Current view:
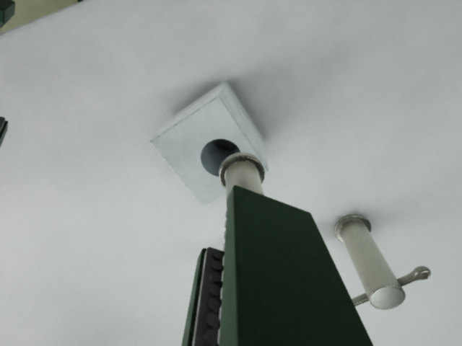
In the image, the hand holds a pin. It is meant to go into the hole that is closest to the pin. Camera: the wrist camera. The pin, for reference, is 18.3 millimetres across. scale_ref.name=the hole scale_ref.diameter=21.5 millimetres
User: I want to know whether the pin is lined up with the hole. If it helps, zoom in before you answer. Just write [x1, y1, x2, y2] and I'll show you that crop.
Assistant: [180, 50, 330, 200]
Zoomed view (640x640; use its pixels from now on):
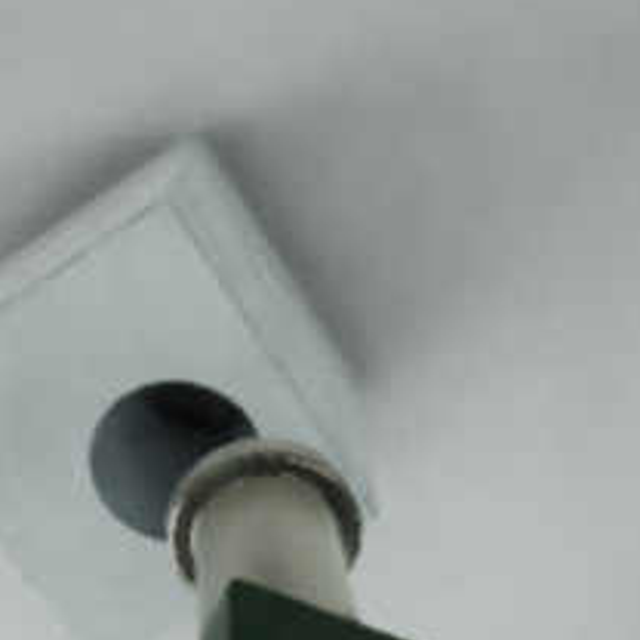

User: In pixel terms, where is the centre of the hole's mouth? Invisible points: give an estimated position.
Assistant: (176, 464)

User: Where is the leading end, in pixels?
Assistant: (262, 521)

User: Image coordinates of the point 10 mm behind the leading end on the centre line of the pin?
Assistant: (271, 576)

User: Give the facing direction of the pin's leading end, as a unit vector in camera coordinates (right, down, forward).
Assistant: [-0.04, -0.50, 0.87]

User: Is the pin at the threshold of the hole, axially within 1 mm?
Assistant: No

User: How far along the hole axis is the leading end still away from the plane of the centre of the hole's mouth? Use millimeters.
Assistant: 31.1 mm

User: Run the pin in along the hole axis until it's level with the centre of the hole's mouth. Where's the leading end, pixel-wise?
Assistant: (269, 405)

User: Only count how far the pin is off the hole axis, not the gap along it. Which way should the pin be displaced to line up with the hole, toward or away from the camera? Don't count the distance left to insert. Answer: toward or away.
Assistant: away

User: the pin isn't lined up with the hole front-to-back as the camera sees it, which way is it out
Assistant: forward, toward the camera

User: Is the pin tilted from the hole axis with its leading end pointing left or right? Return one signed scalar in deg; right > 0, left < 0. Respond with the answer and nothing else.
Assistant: -6

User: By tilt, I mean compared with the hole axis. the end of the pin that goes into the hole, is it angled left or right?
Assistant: left
